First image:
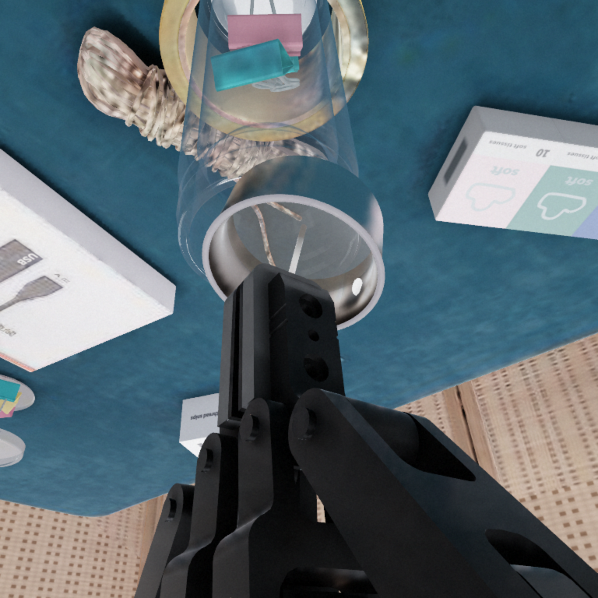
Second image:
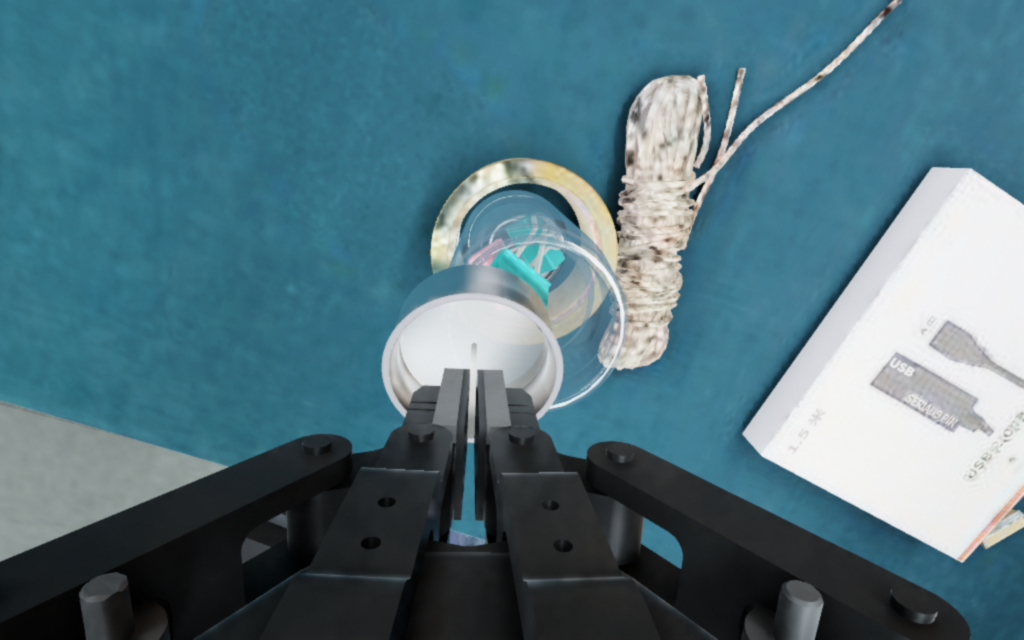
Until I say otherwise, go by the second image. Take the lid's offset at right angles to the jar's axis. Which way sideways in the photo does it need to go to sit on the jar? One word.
right
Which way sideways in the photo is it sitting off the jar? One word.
left
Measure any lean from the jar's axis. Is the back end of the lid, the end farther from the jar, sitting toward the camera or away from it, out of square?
Away from it
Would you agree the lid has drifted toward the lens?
Yes
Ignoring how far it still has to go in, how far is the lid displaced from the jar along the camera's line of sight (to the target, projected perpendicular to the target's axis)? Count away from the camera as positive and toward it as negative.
-2.0 mm
